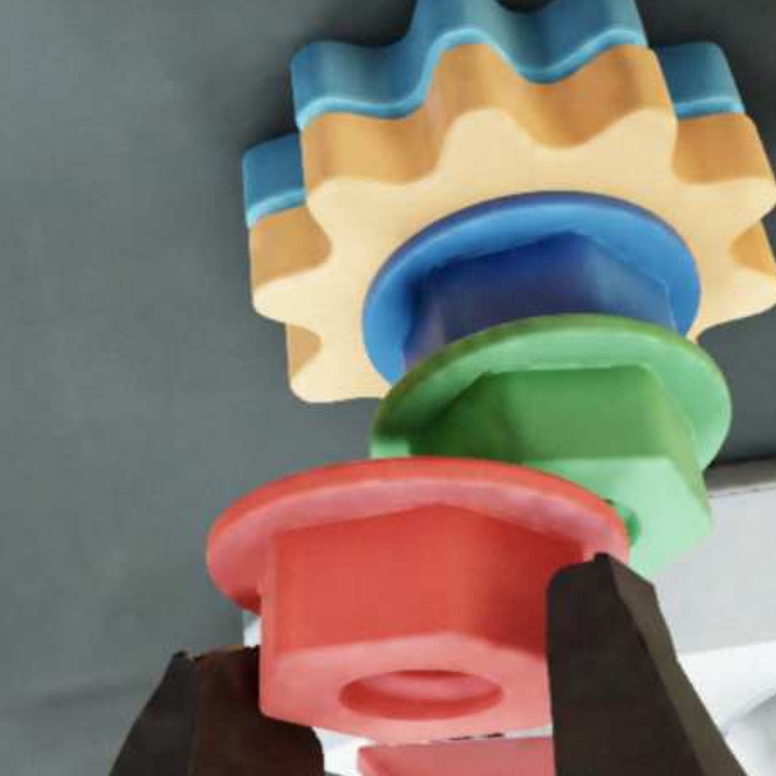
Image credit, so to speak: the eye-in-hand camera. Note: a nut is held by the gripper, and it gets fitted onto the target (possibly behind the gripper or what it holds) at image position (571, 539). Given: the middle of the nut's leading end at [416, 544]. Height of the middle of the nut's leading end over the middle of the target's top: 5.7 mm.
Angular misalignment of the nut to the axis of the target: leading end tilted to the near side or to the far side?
Near side
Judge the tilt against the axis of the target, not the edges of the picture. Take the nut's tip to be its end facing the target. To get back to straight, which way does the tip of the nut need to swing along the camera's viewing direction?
Away from the camera
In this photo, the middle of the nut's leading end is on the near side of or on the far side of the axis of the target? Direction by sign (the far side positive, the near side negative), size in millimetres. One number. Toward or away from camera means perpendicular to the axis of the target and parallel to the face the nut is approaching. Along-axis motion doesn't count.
-13.0
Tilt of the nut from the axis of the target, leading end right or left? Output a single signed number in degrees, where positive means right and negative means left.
6
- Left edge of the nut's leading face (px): [212, 556]
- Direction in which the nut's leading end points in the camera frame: [0.00, -0.83, 0.56]
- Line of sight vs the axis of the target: 60°
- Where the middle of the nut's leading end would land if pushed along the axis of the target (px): [408, 486]
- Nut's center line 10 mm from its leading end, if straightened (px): [431, 656]
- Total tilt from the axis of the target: 9°
